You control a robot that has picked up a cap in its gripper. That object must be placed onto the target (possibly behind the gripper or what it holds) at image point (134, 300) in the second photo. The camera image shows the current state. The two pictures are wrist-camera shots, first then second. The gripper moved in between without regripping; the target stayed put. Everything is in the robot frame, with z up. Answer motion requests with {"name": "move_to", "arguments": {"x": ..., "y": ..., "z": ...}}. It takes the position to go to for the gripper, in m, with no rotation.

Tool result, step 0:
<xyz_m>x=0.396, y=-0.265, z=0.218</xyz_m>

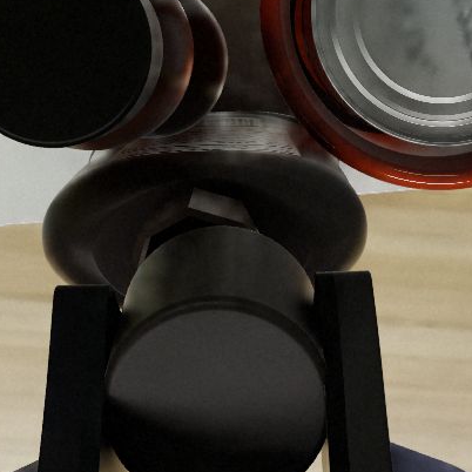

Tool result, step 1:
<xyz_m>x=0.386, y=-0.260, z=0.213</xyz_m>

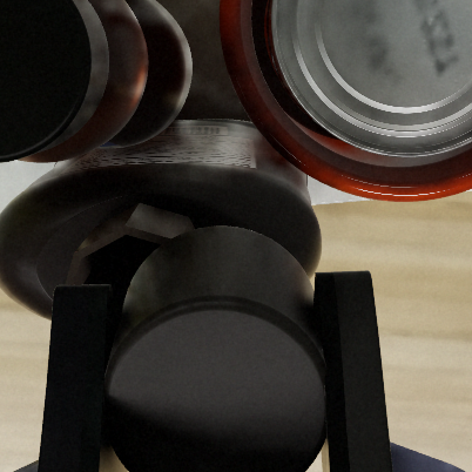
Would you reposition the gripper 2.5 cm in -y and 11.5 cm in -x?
{"name": "move_to", "arguments": {"x": 0.271, "y": -0.285, "z": 0.213}}
